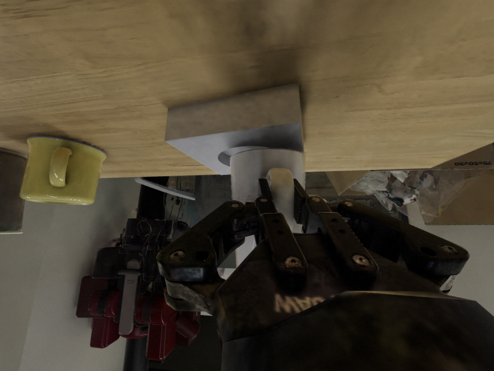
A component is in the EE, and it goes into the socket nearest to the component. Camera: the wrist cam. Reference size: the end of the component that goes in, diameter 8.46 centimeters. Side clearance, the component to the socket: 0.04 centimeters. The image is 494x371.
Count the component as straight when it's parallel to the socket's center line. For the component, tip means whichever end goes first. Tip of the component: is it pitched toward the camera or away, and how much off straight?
Toward, 5.7°
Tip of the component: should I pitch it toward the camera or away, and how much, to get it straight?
Away, 5.7°
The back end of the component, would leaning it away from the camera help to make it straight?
No
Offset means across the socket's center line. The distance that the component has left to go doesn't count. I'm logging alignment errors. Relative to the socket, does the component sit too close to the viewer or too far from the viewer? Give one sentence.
It sits too close to the viewer.
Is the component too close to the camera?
Yes.
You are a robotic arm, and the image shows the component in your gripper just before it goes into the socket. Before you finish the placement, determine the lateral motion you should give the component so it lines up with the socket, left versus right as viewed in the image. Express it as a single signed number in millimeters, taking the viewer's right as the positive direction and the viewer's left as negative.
-18.8 mm
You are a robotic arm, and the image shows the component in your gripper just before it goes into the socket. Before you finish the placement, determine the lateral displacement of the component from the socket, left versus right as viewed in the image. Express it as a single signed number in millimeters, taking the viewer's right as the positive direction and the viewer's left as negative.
+18.8 mm
